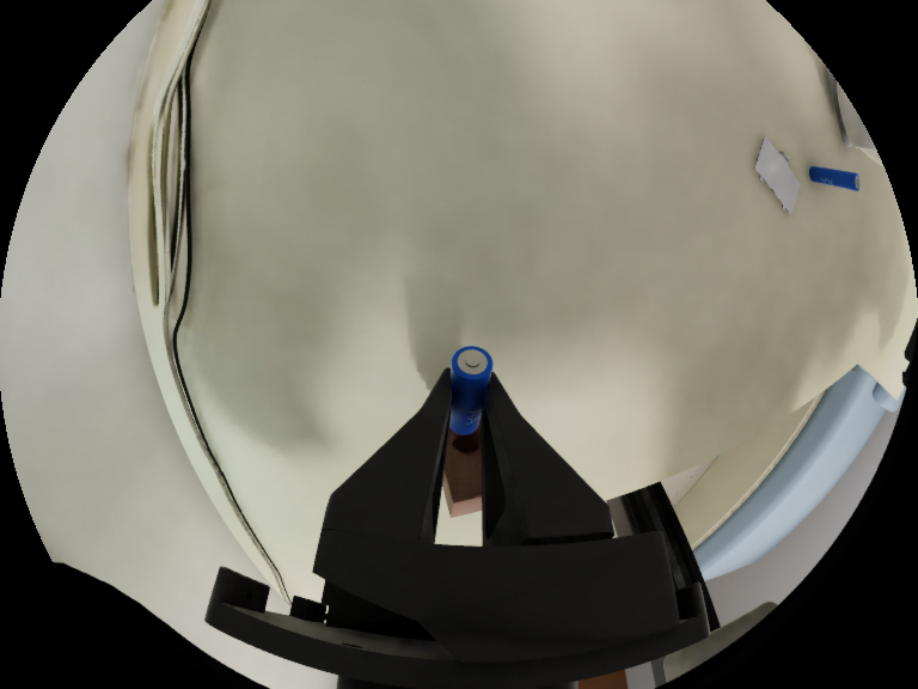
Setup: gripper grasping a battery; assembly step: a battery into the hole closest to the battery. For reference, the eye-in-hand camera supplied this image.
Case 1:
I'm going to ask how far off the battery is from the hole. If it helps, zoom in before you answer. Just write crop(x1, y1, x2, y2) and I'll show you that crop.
crop(360, 280, 540, 460)
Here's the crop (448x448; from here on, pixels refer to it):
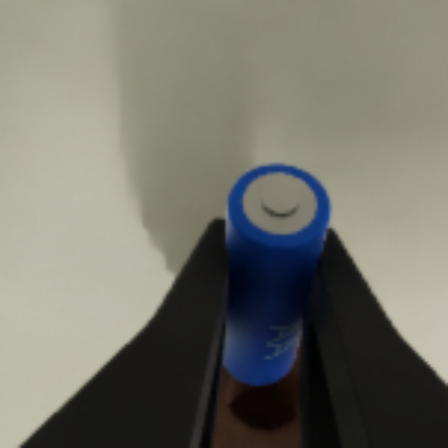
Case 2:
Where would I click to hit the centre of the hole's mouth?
(265, 394)
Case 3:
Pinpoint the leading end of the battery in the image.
(257, 352)
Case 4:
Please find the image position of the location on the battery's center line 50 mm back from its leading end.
(280, 199)
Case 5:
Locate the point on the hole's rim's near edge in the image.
(260, 429)
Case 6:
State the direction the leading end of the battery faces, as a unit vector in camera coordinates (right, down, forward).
[-0.05, 0.62, 0.79]
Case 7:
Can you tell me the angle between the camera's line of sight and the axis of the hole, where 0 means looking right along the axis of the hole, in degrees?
26.4 deg
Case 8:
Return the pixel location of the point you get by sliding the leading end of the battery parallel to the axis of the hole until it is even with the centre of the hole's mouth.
(254, 374)
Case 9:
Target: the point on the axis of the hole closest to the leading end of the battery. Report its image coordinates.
(269, 373)
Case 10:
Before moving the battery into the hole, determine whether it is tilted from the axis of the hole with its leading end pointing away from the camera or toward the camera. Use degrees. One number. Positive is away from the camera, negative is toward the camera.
5.0
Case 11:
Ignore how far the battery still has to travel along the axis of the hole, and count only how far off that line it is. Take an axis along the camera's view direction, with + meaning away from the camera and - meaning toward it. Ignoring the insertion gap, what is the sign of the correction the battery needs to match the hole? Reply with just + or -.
-
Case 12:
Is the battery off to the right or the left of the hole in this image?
The left
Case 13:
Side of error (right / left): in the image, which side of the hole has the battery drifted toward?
Left
